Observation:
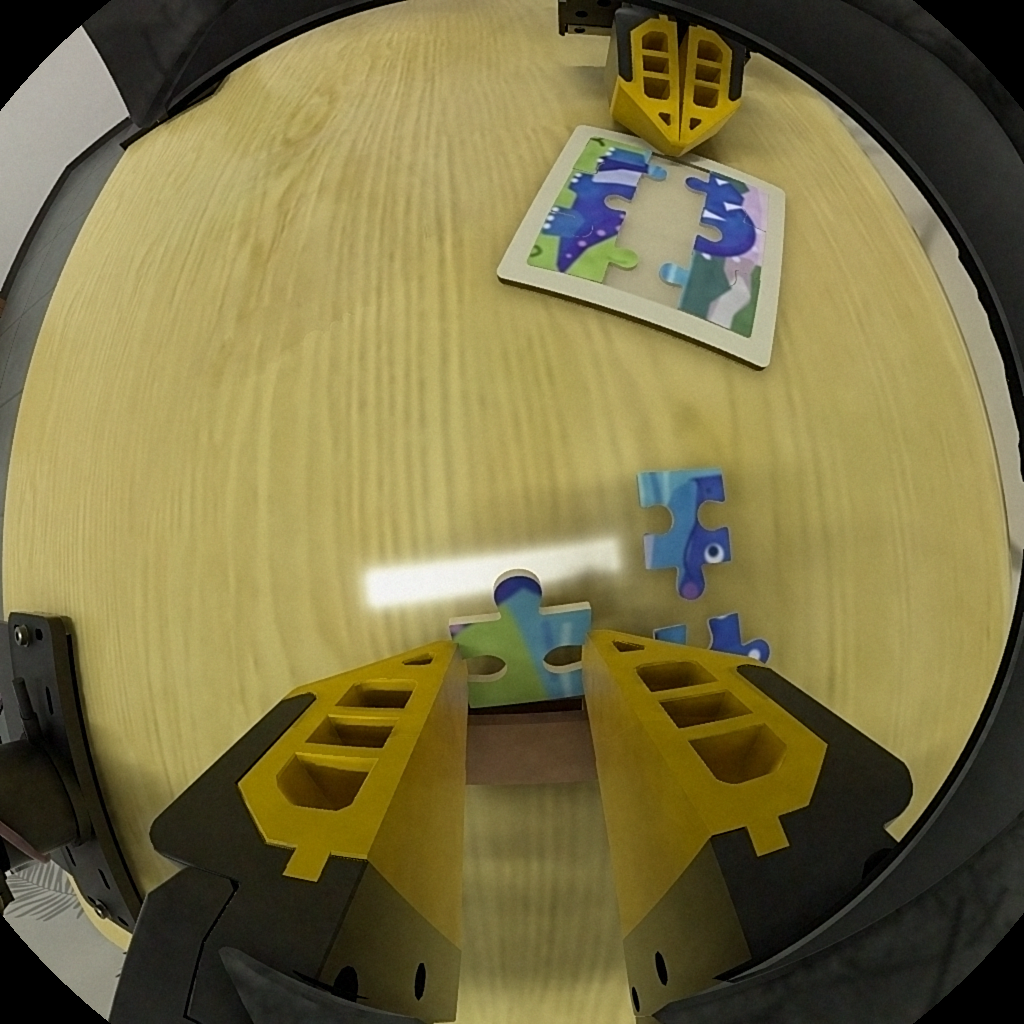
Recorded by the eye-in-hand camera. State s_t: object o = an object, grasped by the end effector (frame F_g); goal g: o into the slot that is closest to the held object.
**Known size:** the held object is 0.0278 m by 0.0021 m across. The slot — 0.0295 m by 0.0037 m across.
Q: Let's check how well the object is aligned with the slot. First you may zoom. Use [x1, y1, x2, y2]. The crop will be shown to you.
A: [400, 570, 630, 800]
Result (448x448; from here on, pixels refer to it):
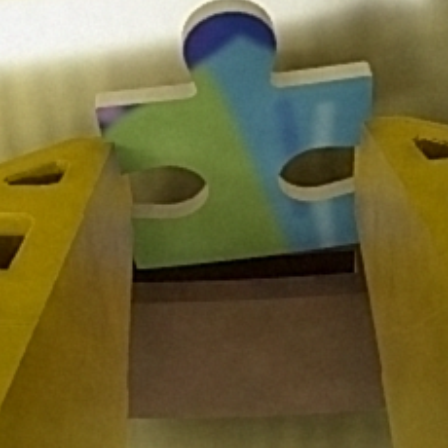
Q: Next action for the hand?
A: Tilt the object's tail end 6° to the far side, pivoting on its leading end. Twist it 6° clockwise, as seen from its tail end. Shift the object 1.7 mm left. Then push it straight in.
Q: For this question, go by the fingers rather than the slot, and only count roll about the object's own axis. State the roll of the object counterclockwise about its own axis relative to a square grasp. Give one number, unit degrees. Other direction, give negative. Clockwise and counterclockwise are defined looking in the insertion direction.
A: 3
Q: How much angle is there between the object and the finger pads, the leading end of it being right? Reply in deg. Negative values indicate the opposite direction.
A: 2
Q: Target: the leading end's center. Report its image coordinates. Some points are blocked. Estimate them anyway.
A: (249, 250)
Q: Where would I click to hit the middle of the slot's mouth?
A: (238, 268)
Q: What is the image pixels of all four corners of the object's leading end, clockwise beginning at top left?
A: (136, 255), (360, 228), (363, 241), (137, 269)
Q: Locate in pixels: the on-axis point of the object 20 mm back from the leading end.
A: (239, 146)
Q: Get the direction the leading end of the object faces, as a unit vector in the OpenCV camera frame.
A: [0.08, 0.85, 0.52]
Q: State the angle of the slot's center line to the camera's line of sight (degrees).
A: 39
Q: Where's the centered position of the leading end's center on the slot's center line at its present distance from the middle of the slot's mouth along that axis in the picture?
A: (236, 252)
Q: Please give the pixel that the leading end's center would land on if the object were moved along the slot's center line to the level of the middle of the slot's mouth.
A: (251, 267)
